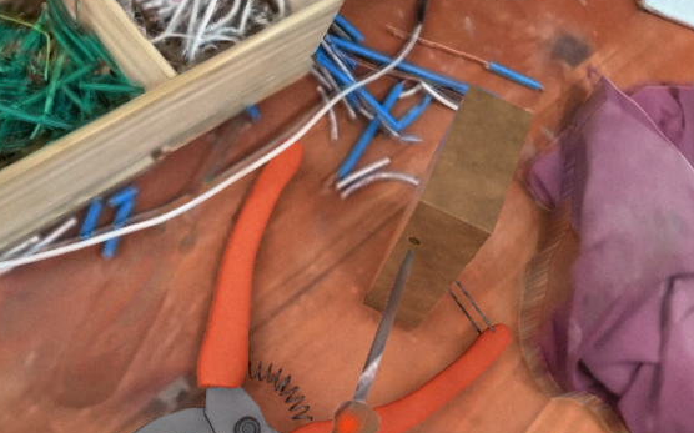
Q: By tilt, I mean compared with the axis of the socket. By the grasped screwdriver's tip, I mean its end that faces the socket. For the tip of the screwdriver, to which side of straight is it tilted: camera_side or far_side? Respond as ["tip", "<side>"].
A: ["tip", "far_side"]

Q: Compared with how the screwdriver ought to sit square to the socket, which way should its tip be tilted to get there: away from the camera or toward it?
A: Toward it

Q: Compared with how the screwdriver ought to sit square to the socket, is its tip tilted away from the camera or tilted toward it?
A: Away from the camera

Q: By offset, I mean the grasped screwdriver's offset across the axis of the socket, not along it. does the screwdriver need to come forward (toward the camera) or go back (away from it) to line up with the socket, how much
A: back, 3 mm

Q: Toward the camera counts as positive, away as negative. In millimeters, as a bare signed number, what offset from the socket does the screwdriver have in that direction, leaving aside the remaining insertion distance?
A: 3

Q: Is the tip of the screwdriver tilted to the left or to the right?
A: The tip is tilted to the left.

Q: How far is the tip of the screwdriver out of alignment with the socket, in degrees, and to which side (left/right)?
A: 3 degrees, left

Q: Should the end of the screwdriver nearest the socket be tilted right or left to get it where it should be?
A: right
